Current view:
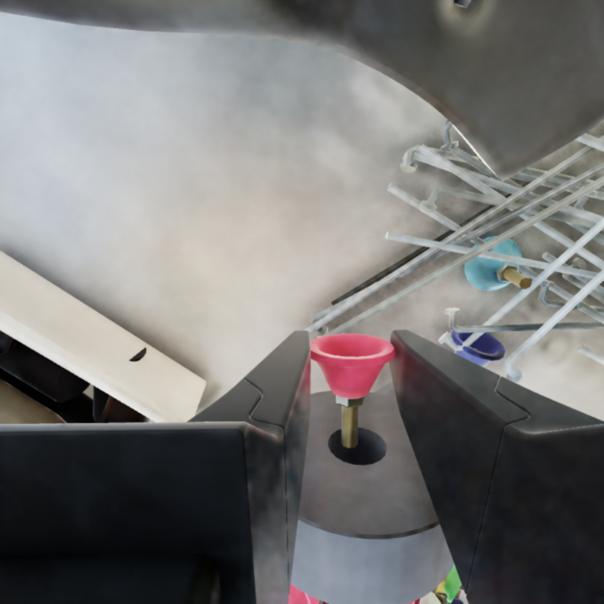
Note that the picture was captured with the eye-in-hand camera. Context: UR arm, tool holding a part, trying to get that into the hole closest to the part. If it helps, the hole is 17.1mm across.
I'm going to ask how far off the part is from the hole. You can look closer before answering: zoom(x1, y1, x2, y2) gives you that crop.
zoom(190, 250, 460, 520)
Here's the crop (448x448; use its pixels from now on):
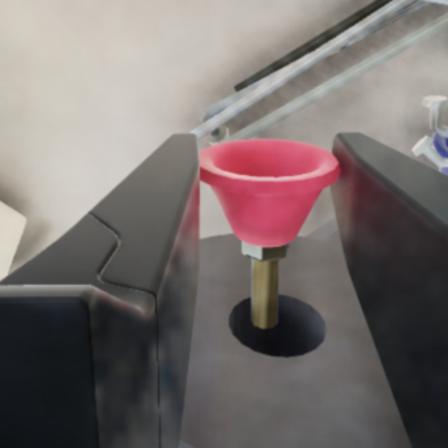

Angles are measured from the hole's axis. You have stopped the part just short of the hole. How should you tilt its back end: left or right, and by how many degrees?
Right, 2.7°

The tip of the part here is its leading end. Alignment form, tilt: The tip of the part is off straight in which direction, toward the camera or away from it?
The tip is off straight by 6.9° toward the camera.

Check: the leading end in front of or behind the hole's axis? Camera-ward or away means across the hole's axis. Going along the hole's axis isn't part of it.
in front

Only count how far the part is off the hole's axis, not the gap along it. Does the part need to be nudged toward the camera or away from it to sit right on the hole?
Away from it

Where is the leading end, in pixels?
(264, 321)

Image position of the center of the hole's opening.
(277, 323)

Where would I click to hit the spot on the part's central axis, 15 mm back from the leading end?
(265, 236)

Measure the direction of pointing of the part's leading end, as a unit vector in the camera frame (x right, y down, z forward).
[0.01, 0.98, 0.20]

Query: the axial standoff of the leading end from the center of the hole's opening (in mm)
5 mm

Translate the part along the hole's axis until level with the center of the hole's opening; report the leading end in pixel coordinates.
(262, 346)

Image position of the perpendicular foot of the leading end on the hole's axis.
(278, 299)
